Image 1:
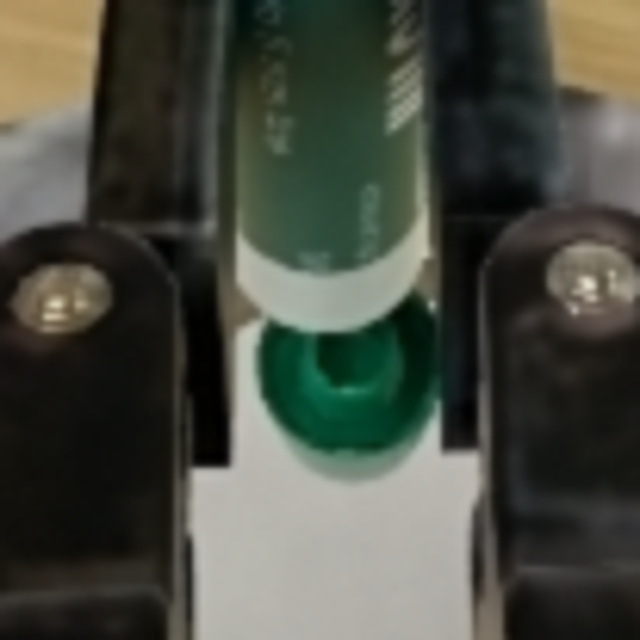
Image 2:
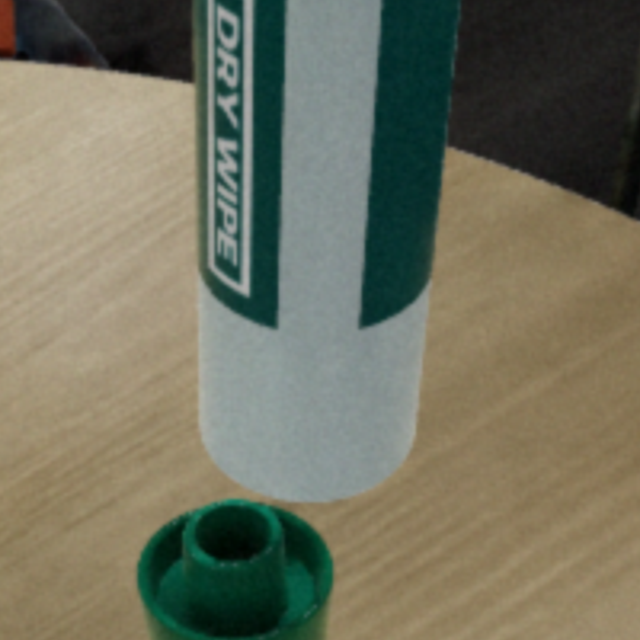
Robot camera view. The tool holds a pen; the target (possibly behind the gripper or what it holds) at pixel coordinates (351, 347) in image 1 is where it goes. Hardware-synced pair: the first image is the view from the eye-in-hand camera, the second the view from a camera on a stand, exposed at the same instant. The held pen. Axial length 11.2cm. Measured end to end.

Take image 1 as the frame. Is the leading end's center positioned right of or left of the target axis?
left
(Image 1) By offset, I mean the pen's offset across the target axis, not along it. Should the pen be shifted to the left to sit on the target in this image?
No
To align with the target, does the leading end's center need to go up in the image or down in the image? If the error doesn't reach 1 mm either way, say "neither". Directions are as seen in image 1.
down
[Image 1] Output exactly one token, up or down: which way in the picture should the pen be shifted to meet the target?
down
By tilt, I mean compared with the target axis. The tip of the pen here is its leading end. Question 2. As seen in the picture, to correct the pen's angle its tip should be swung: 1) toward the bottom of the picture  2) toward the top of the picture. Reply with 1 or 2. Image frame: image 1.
2
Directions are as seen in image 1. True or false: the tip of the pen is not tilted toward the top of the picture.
True
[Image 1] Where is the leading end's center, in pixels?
(327, 238)
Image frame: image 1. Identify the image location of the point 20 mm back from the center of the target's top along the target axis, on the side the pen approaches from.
(351, 296)
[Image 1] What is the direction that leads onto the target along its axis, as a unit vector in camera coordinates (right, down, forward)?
[-0.06, 0.45, 0.89]
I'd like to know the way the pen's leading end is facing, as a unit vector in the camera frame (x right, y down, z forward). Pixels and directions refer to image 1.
[-0.06, 0.49, 0.87]
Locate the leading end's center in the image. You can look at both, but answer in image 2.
(307, 427)
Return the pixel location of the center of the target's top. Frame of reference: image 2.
(232, 532)
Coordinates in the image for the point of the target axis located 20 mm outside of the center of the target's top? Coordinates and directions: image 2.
(222, 361)
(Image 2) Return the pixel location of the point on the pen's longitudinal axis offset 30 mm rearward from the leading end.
(321, 110)
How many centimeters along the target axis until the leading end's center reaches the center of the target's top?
1.44 cm
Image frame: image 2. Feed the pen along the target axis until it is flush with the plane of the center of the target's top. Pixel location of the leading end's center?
(307, 546)
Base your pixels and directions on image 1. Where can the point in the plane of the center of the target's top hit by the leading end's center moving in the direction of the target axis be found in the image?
(329, 278)
